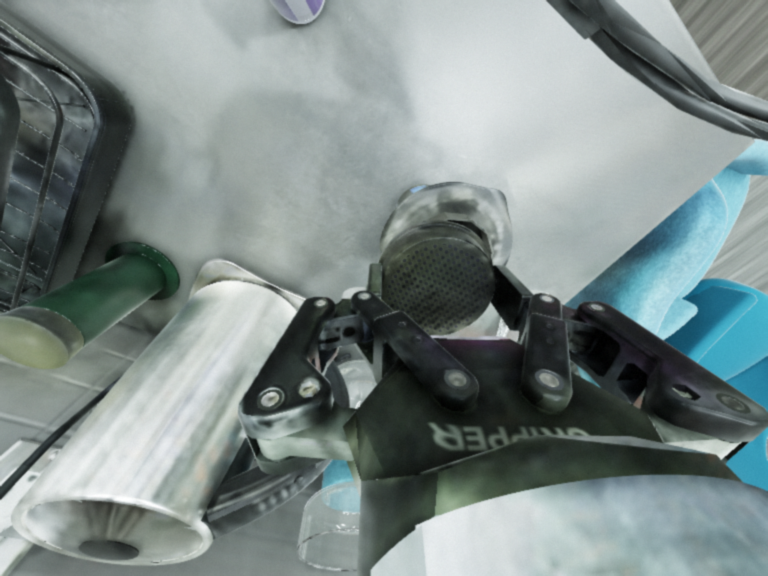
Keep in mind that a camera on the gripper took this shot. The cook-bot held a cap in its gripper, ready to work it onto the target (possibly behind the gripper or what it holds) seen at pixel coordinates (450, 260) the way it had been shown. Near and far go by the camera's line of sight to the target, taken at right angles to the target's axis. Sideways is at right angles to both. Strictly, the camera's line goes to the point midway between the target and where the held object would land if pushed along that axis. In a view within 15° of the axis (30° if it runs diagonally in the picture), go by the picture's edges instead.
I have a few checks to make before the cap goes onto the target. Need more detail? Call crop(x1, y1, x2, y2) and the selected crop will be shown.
crop(260, 140, 510, 390)
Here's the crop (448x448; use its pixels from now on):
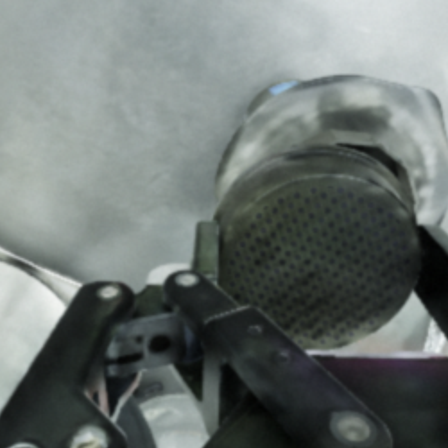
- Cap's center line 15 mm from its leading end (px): (317, 267)
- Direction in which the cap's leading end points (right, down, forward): [-0.01, -0.50, 0.87]
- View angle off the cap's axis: 30 deg
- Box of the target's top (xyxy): [265, 139, 418, 278]
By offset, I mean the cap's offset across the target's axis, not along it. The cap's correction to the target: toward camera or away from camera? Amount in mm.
Away from camera, 9 mm.
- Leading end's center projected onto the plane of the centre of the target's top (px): (296, 215)
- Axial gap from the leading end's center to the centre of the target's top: 27 mm
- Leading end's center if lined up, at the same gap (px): (360, 246)
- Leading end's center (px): (309, 246)
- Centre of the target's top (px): (341, 215)
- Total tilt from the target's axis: 2 deg
